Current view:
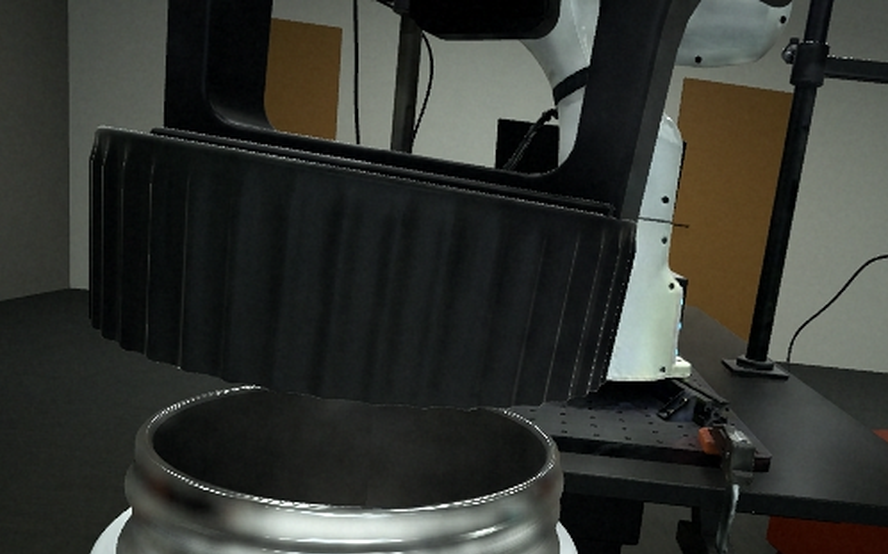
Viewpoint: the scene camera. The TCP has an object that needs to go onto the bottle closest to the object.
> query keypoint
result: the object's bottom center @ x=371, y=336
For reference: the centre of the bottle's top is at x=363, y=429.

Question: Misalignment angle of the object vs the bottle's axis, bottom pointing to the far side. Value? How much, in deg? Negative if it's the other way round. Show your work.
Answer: If it were straight, the object would be seen about 79° from end-on
It's seen about 78° from end-on
Its rear end leans 79 - 78 = 1° to the near side, so its bottom points to the far side
So: 1
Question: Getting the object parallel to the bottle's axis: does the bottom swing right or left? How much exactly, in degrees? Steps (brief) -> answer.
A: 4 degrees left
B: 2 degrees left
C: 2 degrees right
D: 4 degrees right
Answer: Bottom at x=371, y=336
30 mm back along its center line: x=398, y=120
If it were straight, that would be at x=389, y=118
The difference has a component of 9.4 px right
At about 7.68 px/mm, that's 9.4 / 7.68 = 1.2 mm
Its rear end leans asin(1.2 / 30) = 2° that way, so its bottom points left
So: C
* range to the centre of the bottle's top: 11.1 cm
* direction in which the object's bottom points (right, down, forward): [-0.17, 0.97, 0.19]
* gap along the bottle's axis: 13.5 mm
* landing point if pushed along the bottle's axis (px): x=364, y=427
